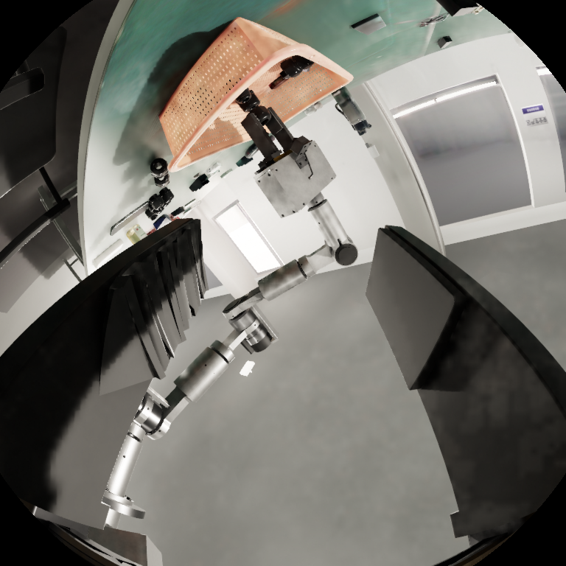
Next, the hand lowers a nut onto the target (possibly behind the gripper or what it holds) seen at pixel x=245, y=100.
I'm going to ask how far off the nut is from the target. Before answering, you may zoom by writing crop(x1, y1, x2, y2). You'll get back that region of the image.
crop(200, 60, 300, 160)
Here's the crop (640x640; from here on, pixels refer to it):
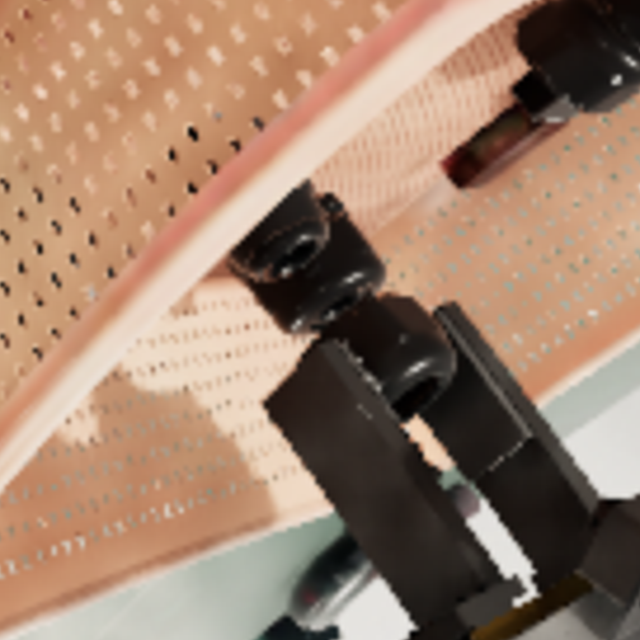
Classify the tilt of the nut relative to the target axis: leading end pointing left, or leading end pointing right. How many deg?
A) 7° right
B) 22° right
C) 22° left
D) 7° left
D
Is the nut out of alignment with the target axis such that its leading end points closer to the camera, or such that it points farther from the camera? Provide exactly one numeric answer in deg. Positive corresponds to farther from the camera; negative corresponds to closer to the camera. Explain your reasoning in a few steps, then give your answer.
If it were straight, the nut would be seen about 75° from end-on
It's seen about 70° from end-on
Its rear end leans 75 - 70 = 5° closer to the camera, so its leading end points farther from the camera
=> 5
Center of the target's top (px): [295, 258]
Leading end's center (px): [346, 339]
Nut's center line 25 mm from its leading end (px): [406, 400]
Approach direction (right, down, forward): [-0.55, -0.74, -0.40]
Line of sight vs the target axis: 72°
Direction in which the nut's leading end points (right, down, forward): [-0.64, -0.72, -0.27]
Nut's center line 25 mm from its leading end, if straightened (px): [398, 409]
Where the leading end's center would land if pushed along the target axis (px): [288, 265]
